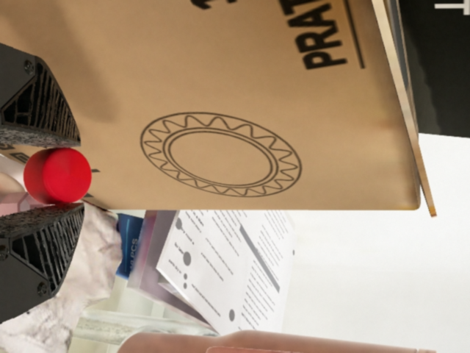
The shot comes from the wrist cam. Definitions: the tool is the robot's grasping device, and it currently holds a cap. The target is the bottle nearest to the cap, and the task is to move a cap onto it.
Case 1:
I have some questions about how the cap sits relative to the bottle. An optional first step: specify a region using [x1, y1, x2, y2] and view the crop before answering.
[0, 80, 180, 260]
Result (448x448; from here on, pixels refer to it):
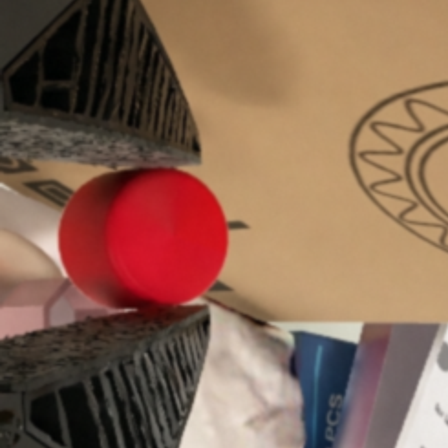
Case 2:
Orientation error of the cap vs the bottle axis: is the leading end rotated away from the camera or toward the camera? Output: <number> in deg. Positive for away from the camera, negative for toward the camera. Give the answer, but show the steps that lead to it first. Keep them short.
If it were straight, the cap would be seen about 42° from end-on
It's seen about 32° from end-on
Its back end leans 42 - 32 = 10° toward the camera, so its leading end points away from the camera
Answer: 10
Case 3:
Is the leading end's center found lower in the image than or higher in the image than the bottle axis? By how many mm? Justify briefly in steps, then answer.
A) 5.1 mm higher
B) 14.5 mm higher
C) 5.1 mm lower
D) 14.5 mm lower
Leading end at x=120, y=240, bottle at x=86, y=324
Gap along the axis ≈ 14.0 mm
Pushed straight on, it lands at x=64, y=245
Its miss has a component of 80.4 px up in the image
Scale that way ≈ 5.53 px/mm
Offset = 80.4 / 5.53 = 14.5 mm
Answer: B
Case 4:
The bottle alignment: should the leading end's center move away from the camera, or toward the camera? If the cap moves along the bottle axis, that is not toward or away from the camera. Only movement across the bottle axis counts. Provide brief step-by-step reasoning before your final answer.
Leading end at x=120, y=240, bottle at x=86, y=324
Gap along the axis ≈ 14.0 mm
Pushed straight on, it lands at x=64, y=245
Its miss has a component of 18.3 px toward the camera
Scale that way ≈ 4.72 px/mm
Offset = 18.3 / 4.72 = 3.9 mm
Answer: away
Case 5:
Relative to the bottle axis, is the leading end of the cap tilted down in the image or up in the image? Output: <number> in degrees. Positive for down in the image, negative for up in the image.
0
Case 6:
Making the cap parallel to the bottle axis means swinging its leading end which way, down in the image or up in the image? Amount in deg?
0°
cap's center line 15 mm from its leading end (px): x=172, y=236
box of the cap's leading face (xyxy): [54, 172, 180, 309]
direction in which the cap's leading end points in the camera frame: [-0.82, 0.05, 0.57]
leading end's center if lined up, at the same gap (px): x=142, y=322
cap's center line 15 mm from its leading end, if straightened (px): x=184, y=235
